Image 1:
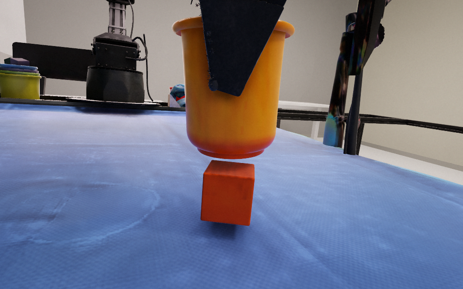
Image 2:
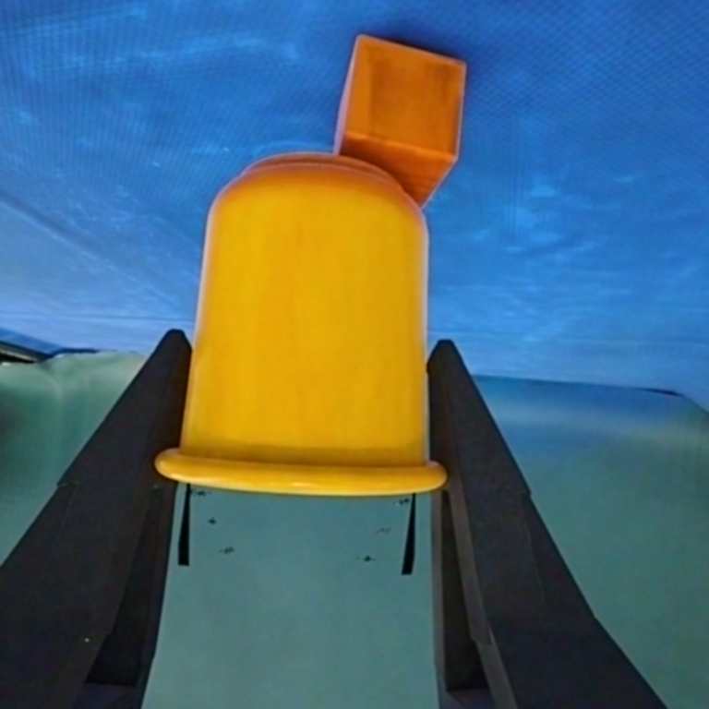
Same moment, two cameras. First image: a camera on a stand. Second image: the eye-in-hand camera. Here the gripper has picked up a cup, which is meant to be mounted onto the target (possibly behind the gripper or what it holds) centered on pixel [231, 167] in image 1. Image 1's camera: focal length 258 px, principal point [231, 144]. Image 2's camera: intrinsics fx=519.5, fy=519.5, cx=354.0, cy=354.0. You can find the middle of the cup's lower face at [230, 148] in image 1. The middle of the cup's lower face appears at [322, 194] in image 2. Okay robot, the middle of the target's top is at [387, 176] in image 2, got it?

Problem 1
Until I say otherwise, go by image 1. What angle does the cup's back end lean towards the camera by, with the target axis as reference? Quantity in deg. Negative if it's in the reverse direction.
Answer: 4

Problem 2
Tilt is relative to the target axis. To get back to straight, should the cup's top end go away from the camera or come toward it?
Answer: Away

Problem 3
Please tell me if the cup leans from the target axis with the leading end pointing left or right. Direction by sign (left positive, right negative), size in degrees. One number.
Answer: -3

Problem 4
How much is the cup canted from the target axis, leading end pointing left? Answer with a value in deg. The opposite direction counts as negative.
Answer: -3

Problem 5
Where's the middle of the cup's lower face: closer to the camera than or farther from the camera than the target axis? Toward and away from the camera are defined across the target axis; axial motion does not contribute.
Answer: Farther

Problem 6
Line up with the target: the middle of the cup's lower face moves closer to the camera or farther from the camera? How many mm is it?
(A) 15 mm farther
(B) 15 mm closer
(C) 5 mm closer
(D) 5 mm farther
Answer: B

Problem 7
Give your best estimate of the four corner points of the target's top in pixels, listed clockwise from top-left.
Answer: [211, 159], [254, 163], [255, 178], [202, 172]

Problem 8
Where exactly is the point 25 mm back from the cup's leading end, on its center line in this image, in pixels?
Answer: [231, 104]

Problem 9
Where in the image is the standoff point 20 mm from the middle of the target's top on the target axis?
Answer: [234, 129]

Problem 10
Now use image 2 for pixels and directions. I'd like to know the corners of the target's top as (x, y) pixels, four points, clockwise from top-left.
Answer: [343, 132], [459, 159], [423, 211], [326, 190]

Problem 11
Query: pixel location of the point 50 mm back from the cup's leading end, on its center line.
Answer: [308, 411]

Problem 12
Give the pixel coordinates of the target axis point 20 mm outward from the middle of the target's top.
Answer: [378, 255]

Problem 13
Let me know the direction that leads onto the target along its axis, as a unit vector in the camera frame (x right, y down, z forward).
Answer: [0.12, -0.97, 0.20]

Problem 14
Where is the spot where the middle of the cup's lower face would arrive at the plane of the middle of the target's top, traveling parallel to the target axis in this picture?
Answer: [326, 167]

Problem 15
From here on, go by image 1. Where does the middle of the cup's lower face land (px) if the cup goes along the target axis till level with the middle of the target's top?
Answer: [229, 160]

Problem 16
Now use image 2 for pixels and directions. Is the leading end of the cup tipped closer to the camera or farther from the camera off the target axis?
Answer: Closer
